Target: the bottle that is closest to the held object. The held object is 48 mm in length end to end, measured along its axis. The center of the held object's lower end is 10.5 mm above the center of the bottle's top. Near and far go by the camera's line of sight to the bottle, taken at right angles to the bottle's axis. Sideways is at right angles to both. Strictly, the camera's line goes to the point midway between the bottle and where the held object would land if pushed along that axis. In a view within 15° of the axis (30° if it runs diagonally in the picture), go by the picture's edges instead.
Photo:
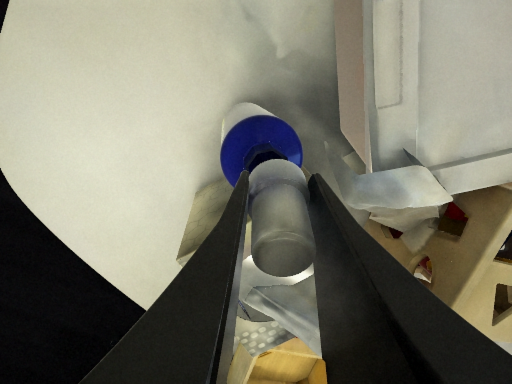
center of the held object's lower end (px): x=276, y=185
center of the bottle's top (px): x=268, y=170
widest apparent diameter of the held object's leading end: 59 px
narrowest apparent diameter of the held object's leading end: 51 px
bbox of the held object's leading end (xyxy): [247, 158, 306, 209]
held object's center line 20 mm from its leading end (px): x=279, y=209
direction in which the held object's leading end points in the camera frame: [0.00, -0.54, 0.84]
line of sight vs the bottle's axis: 19 degrees
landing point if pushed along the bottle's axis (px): x=273, y=178

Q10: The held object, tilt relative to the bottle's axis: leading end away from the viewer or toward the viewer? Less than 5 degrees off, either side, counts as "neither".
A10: toward

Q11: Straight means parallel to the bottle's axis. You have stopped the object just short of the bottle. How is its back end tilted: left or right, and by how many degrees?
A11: Left, 11°

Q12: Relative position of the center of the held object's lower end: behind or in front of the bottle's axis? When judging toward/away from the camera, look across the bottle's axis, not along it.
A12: behind

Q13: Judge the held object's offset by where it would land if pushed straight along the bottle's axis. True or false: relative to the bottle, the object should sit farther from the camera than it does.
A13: False
